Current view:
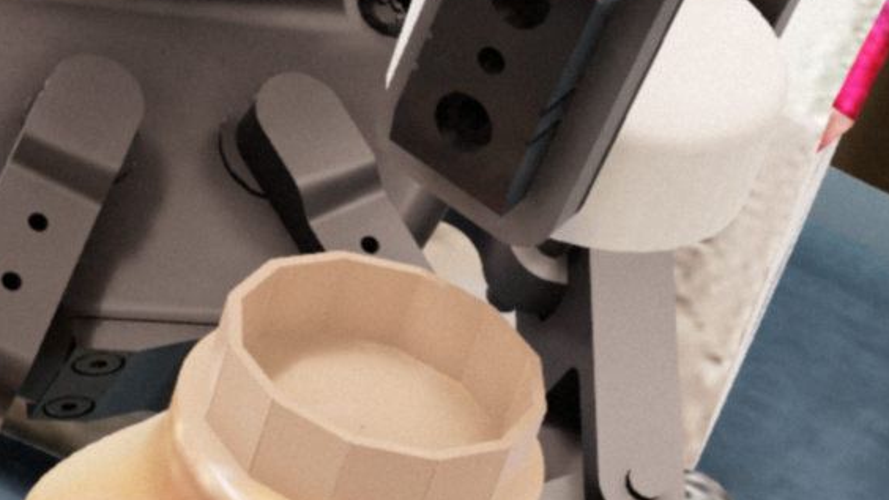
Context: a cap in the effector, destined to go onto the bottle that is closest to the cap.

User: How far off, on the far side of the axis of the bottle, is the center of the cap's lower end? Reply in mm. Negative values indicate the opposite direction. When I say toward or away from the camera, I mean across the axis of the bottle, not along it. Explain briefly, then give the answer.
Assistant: Leading end at [568, 133], bottle at [388, 351]
Gap along the axis ≈ 19.7 mm
Pushed straight on, it lands at [514, 277]
Its miss has a component of 112.0 px away from the camera
Scale that way ≈ 5.1 px/mm
Offset = 112.0 / 5.1 = 22.0 mm
Answer: 22.0
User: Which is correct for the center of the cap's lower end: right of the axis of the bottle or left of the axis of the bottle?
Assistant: right
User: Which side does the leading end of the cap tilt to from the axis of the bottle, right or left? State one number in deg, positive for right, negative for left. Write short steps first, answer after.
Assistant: Leading end at [568, 133]
10 mm back along its center line: [595, 59]
If it were straight, that would be at [596, 57]
The difference has a component of 0.5 px left
At about 9.41 px/mm, that's 0.5 / 9.41 = 0.1 mm
Its tail end leans asin(0.1 / 10) = 1° that way, so its leading end points right
Answer: 1
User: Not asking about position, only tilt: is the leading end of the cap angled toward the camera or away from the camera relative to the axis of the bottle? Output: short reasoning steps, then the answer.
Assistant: If it were straight, the cap would be seen about 60° from end-on
It's seen about 57° from end-on
Its tail end leans 60 - 57 = 3° toward the camera, so its leading end points away from the camera
Answer: away
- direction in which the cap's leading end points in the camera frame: [-0.30, 0.76, 0.58]
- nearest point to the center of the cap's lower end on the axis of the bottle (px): [442, 201]
